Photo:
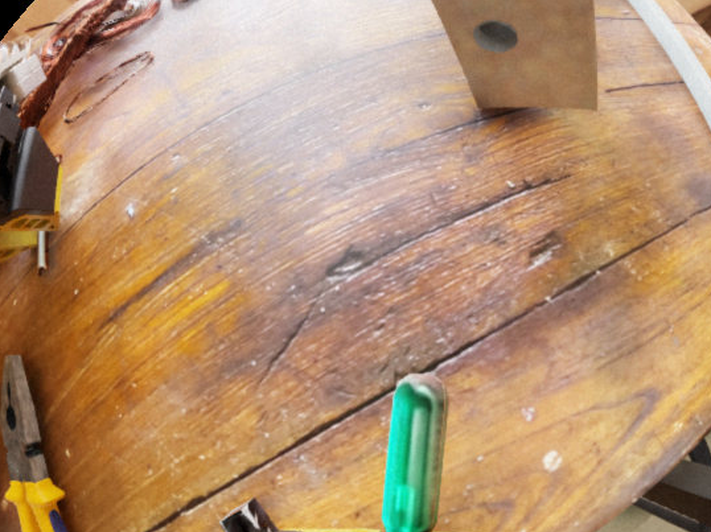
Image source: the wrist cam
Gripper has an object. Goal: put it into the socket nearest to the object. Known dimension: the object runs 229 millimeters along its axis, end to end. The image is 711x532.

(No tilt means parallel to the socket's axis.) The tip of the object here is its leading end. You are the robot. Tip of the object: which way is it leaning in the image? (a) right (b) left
b

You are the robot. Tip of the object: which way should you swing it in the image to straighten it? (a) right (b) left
a

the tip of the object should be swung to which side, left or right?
right

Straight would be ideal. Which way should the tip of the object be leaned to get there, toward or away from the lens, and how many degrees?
Toward the lens, 7°

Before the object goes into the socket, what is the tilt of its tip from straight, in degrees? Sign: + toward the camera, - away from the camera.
-7°

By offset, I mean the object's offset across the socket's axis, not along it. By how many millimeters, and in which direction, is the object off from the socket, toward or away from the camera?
6.7 mm away from the camera

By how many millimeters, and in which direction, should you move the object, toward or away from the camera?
6.7 mm toward the camera
